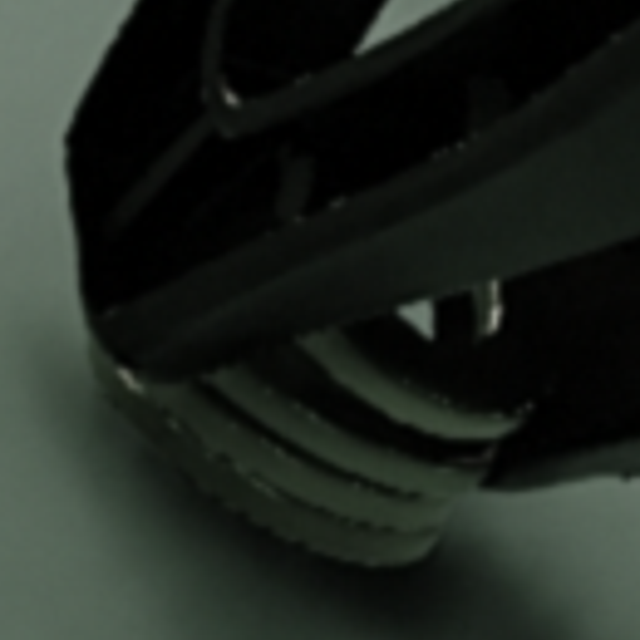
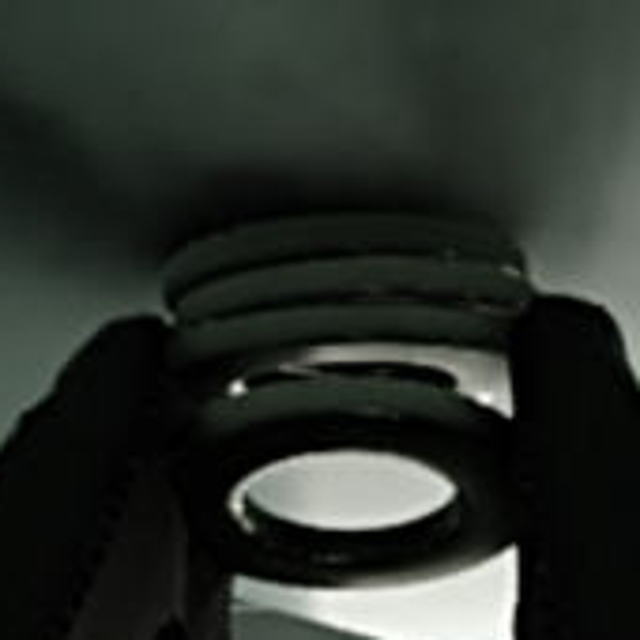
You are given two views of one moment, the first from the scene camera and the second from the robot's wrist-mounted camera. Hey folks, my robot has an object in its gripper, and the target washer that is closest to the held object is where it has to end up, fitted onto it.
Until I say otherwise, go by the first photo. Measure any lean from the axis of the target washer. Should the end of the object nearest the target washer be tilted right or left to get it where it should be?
right
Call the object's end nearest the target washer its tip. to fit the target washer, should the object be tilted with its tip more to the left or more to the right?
right
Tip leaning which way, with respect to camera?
Away from the camera.
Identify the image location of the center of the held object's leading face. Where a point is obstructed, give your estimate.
(385, 267)
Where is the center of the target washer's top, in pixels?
(330, 338)
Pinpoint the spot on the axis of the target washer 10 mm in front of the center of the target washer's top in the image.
(440, 169)
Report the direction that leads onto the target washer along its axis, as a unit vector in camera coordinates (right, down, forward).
[-0.51, 0.77, 0.39]
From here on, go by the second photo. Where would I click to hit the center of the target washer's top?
(349, 388)
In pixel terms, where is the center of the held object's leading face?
(350, 477)
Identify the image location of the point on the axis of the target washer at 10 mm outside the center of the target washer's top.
(353, 589)
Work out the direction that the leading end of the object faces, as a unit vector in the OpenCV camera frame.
[-0.03, -0.74, 0.67]
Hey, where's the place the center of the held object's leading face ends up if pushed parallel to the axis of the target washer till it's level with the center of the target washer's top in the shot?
(348, 385)
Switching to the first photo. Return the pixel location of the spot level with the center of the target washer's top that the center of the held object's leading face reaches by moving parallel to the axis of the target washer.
(334, 345)
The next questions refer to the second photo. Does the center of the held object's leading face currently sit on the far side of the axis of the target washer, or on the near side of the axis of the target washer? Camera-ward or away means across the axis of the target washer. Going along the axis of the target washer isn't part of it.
near side
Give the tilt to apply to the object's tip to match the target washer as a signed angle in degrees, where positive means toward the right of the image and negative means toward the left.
-2°
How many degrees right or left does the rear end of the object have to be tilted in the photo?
2° right.
